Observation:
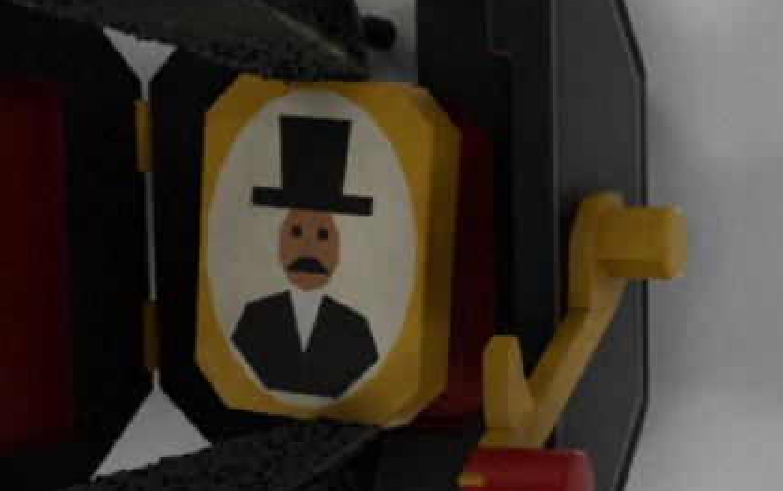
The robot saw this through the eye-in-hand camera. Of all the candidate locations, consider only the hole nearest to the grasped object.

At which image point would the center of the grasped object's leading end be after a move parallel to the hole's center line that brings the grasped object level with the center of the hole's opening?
(372, 249)
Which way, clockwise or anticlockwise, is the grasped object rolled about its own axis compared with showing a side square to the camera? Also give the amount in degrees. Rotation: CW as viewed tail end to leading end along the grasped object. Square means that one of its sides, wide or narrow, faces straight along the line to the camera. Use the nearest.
clockwise, 5.0°
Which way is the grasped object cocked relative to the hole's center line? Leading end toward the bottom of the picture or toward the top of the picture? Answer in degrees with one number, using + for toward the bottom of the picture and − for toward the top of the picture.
1.2
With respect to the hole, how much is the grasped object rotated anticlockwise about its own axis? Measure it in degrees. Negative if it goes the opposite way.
-4.6
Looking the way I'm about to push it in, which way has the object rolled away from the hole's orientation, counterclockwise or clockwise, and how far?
Clockwise, 4.6°.
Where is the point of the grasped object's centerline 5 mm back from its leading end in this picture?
(318, 249)
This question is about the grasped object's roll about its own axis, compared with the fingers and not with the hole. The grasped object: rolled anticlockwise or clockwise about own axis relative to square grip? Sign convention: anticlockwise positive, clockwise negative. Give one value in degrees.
-5.8
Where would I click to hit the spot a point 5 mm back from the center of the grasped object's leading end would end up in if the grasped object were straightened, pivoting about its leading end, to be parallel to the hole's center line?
(320, 250)
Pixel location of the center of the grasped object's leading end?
(341, 249)
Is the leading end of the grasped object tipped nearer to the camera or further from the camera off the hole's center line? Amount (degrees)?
nearer, 4.4°
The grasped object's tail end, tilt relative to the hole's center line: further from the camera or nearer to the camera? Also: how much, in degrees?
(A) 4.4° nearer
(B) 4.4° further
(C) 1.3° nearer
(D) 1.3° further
B
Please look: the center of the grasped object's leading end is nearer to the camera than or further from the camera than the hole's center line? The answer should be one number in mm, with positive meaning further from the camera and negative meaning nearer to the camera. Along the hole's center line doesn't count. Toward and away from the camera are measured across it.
-1
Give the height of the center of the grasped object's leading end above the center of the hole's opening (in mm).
8 mm
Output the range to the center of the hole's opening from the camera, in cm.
22.0 cm
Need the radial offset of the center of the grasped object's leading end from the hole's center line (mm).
2 mm
